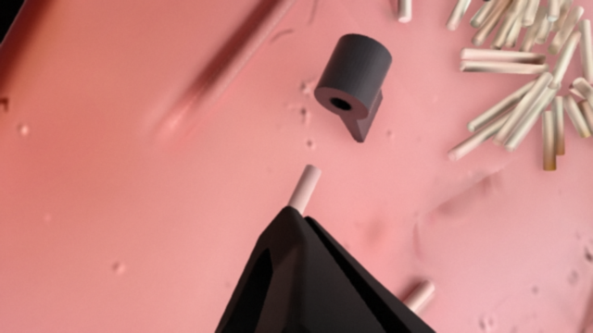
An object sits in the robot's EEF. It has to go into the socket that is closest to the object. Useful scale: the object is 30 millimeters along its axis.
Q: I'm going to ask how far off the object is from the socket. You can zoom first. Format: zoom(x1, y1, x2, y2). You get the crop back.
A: zoom(180, 0, 450, 270)
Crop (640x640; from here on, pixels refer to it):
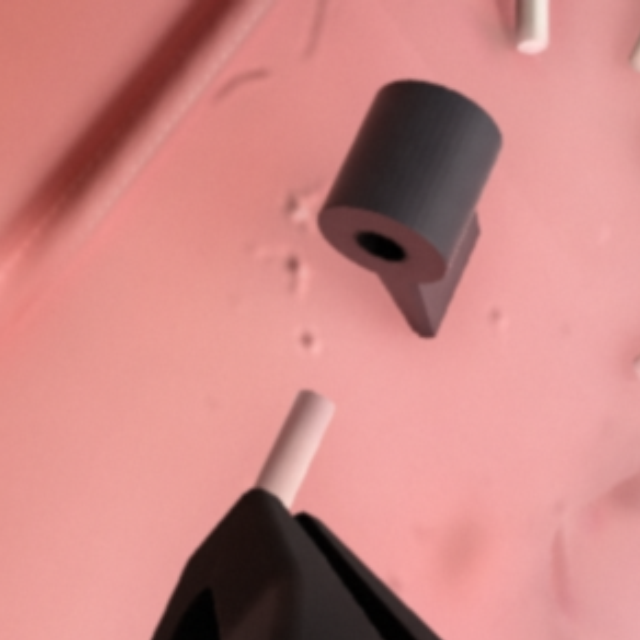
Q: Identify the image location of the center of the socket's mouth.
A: (381, 246)
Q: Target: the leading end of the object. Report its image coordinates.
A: (317, 396)
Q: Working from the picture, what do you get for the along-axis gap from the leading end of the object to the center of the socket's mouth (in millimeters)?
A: 28 mm
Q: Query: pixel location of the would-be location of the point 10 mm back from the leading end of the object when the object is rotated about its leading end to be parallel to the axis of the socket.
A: (284, 469)
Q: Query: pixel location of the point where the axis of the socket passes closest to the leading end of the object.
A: (300, 421)
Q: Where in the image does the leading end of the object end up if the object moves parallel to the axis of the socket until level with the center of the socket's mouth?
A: (406, 204)
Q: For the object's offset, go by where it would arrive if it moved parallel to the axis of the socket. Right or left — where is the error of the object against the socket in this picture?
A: Right
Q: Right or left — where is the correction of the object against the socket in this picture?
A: Left
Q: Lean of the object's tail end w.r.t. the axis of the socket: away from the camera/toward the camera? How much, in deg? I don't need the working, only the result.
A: away, 4°
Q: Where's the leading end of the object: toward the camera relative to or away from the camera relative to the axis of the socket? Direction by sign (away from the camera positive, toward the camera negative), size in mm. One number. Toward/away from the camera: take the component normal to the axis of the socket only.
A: -16
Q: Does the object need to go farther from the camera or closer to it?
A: Farther from the camera, by 16 mm.
